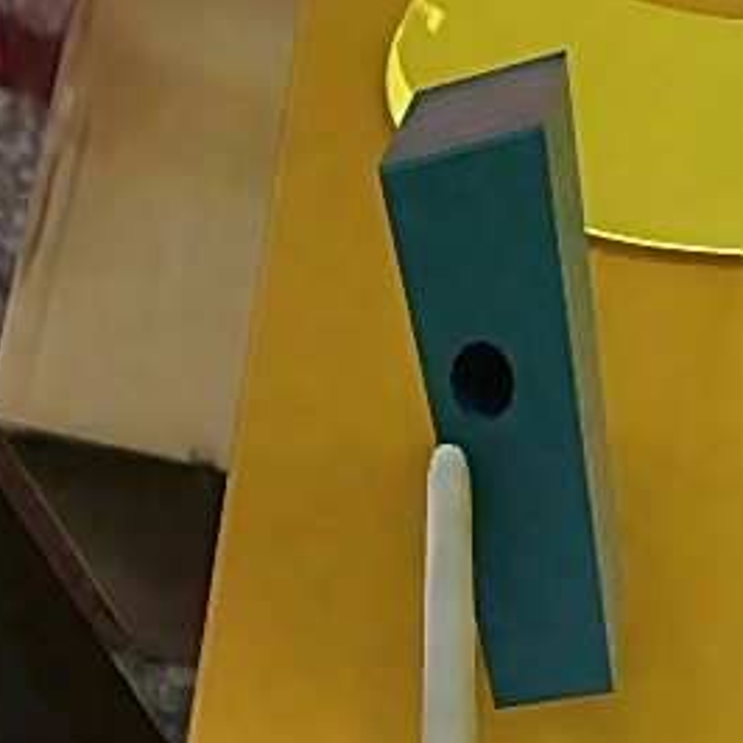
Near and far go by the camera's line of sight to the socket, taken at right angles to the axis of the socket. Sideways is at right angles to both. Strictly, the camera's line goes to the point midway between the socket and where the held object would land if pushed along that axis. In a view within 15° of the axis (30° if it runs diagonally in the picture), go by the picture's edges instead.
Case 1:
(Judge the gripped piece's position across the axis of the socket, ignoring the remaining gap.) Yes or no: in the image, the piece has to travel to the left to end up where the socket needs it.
No
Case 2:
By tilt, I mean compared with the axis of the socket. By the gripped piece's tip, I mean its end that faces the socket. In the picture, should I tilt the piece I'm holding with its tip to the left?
No
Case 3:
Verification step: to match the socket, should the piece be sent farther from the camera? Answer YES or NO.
NO
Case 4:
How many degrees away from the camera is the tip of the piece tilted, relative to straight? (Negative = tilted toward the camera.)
-11°
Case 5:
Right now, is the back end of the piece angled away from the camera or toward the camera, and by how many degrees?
Away from the camera, 11 degrees
